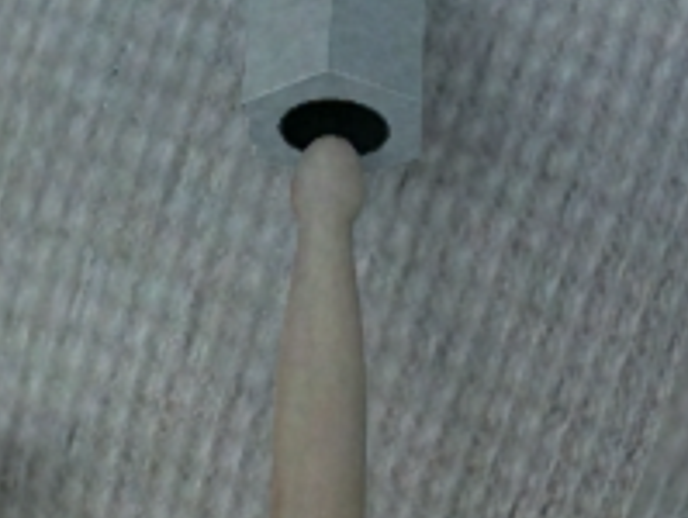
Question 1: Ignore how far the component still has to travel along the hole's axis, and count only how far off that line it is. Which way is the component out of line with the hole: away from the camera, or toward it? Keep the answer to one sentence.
It is out of line toward the camera.
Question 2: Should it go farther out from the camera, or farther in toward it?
Farther out from the camera, 3 mm.
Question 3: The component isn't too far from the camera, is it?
No, it isn't.
